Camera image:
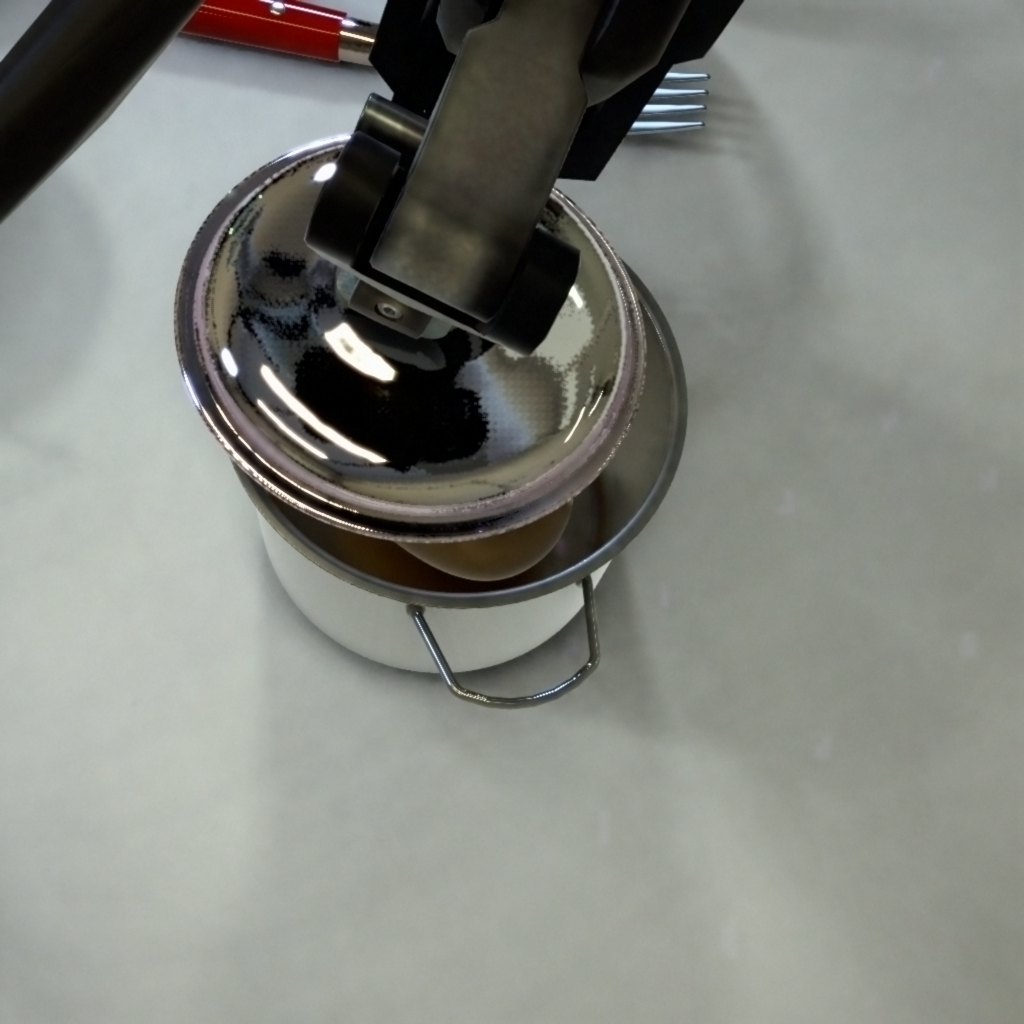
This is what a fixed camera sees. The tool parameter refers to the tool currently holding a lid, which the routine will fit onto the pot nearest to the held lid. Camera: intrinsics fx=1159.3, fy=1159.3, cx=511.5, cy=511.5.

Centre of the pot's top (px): (457, 382)
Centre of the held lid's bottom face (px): (419, 323)
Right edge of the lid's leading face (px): (645, 361)
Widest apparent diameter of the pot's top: 470 px
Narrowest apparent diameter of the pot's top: 417 px
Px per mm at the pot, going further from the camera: 4.3
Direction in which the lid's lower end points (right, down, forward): [-0.20, 0.38, 0.90]
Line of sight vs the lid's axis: 33 degrees
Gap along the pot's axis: 6 mm
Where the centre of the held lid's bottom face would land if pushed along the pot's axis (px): (417, 338)

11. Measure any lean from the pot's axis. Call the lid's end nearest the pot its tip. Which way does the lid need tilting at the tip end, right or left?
Right

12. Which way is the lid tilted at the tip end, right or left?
Left

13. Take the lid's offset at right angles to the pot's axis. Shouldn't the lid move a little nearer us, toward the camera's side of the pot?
Yes

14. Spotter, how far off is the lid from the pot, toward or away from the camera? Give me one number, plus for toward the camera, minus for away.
-9 mm

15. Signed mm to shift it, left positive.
-9 mm

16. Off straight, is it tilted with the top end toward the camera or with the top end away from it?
Top away

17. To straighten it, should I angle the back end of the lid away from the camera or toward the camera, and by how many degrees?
Toward the camera, 2 degrees
